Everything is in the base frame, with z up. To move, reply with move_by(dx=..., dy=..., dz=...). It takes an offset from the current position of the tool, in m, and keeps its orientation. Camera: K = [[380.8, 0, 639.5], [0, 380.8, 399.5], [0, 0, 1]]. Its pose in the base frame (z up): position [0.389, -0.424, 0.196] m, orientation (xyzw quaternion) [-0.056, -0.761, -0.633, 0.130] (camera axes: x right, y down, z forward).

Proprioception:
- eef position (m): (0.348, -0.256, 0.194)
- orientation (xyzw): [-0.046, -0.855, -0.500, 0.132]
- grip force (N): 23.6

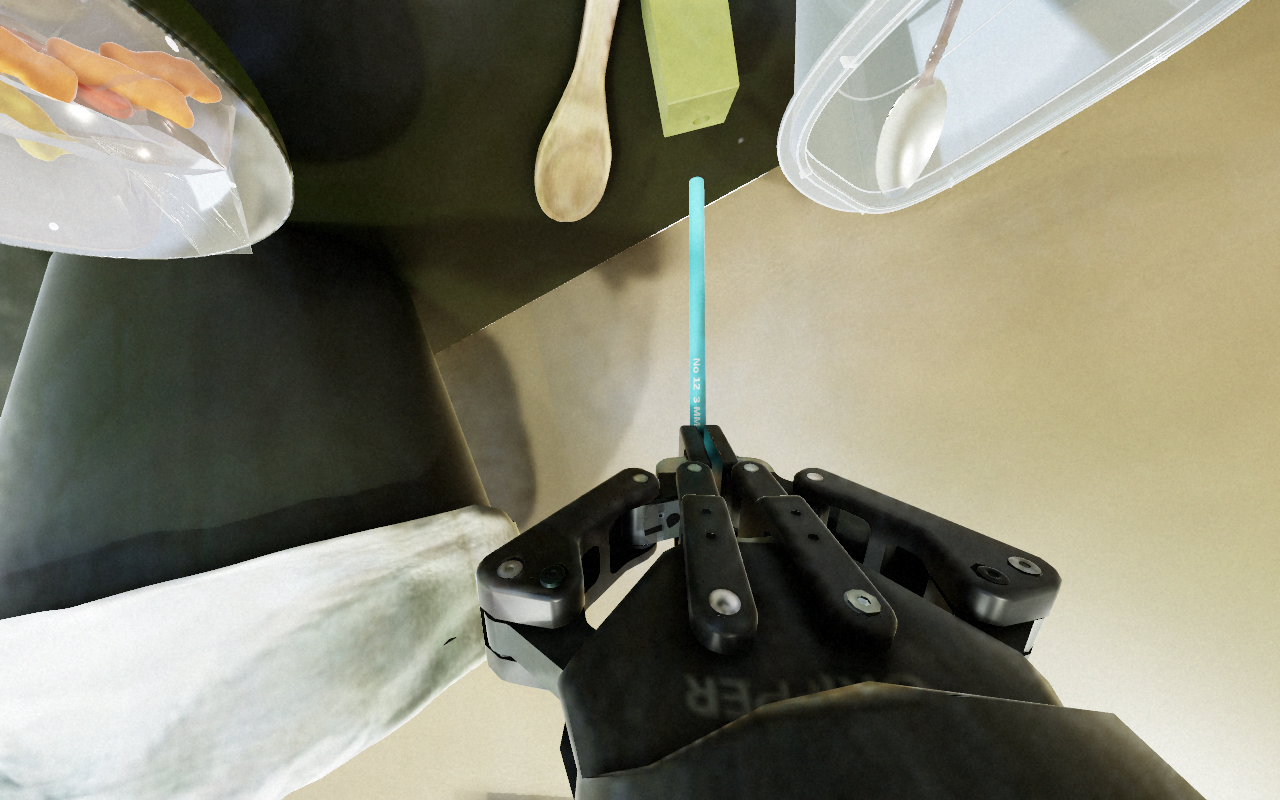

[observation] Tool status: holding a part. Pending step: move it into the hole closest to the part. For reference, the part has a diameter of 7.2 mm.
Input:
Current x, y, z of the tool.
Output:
(0.348, -0.256, 0.194)

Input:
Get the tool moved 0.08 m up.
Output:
move_by(dx=0.000, dy=0.000, dz=0.080)

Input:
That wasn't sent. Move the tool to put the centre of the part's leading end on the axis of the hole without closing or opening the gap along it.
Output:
move_by(dx=-0.006, dy=-0.002, dz=0.001)
